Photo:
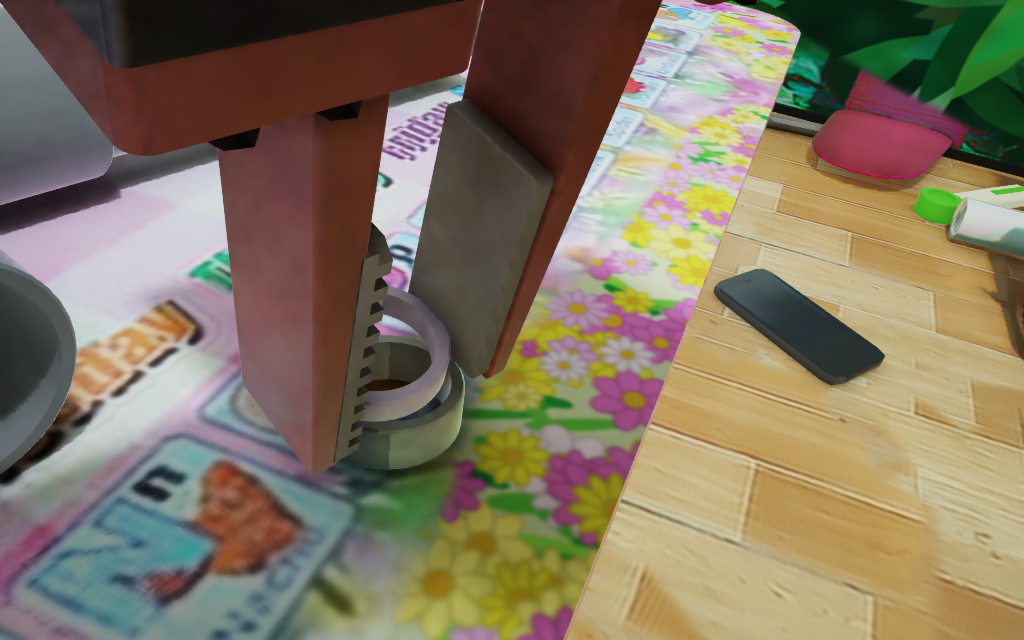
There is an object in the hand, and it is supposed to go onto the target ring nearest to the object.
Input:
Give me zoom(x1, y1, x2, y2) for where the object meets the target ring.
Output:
zoom(220, 270, 580, 630)
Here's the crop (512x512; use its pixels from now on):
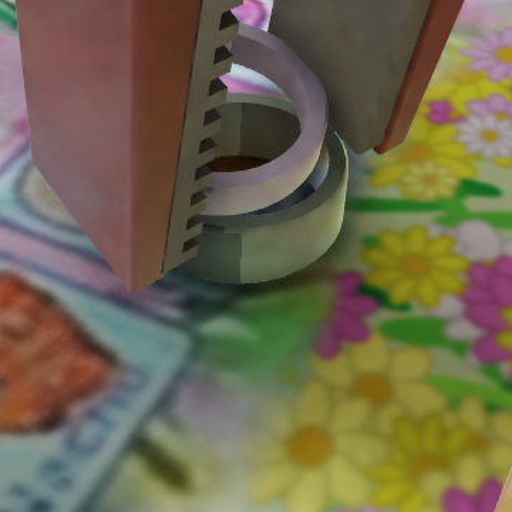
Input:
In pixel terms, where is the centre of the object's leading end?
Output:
[212, 126]
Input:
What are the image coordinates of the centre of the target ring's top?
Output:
[242, 155]
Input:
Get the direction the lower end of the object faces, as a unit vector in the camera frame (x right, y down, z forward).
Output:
[-0.23, 0.65, 0.72]
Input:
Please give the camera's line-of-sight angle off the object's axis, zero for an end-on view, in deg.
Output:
39°
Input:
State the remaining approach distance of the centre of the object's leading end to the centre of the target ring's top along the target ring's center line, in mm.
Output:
5.9 mm
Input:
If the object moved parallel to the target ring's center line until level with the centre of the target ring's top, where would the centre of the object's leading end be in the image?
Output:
[211, 167]
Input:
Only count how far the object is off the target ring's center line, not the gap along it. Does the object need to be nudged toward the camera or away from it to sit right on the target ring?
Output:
Away from it
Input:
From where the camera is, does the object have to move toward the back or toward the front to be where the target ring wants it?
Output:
back
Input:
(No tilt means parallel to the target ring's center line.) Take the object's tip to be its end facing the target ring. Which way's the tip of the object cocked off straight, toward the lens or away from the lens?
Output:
Away
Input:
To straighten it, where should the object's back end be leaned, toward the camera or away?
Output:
It should be leaned away from the camera.
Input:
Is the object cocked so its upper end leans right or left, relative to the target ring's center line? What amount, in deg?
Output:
right, 5°
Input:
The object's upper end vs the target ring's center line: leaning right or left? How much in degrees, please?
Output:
right, 5°
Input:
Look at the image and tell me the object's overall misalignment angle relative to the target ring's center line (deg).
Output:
13°
